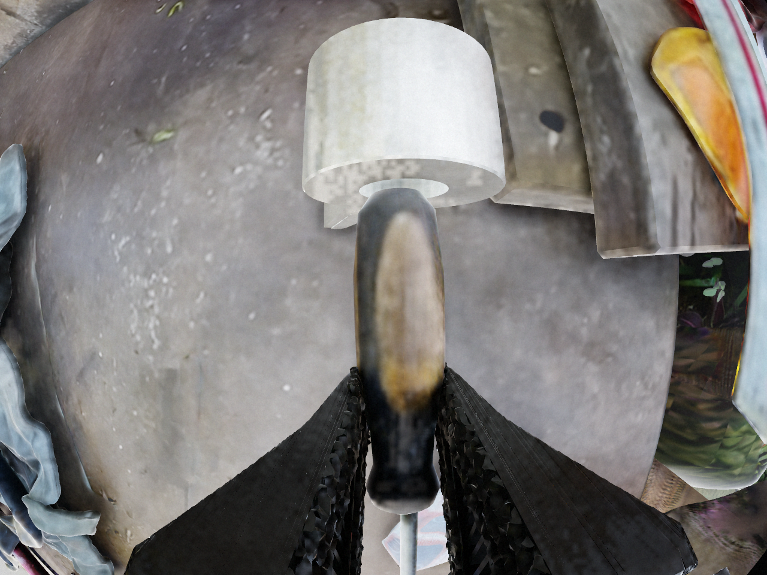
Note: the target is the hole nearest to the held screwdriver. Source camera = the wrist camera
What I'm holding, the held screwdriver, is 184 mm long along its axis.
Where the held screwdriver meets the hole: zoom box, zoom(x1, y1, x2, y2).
zoom(160, 80, 630, 550)
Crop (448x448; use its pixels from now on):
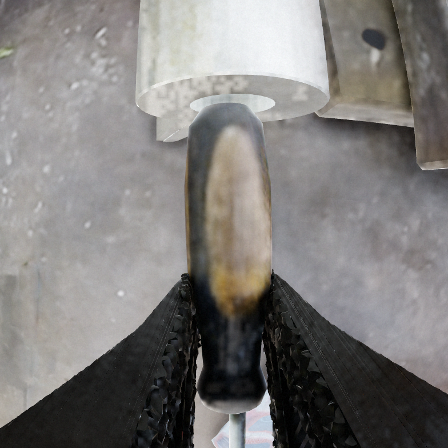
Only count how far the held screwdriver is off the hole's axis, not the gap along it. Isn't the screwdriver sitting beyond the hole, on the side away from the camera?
No
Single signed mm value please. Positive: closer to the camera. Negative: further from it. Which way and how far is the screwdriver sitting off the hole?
5.5
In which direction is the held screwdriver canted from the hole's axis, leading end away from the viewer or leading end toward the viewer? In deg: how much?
6° away
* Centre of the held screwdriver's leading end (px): [225, 108]
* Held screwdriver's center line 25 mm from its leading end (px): [227, 194]
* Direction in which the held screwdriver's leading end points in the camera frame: [-0.02, -1.00, 0.07]
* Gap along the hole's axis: 0.0021 m
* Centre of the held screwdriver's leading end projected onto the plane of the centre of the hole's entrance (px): [225, 101]
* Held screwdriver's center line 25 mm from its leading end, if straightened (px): [226, 194]
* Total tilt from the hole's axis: 6°
